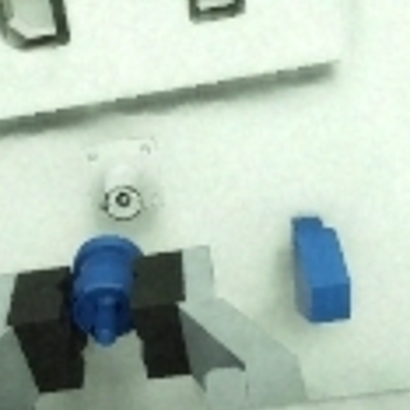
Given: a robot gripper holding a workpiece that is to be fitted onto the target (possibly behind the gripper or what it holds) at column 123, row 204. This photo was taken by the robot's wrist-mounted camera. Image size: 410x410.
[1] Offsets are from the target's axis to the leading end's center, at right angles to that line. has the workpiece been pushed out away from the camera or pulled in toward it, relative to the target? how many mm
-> pushed out away from the camera, 6.1 mm
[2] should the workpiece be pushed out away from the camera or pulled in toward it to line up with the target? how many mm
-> pulled in toward the camera, 6.1 mm
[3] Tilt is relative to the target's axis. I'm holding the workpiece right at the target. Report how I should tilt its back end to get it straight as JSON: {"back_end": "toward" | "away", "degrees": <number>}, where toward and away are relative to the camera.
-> {"back_end": "toward", "degrees": 8.5}
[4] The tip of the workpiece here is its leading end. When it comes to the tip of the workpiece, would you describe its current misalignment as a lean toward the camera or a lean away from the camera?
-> Toward
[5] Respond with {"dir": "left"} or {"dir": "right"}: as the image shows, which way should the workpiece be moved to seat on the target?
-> {"dir": "right"}
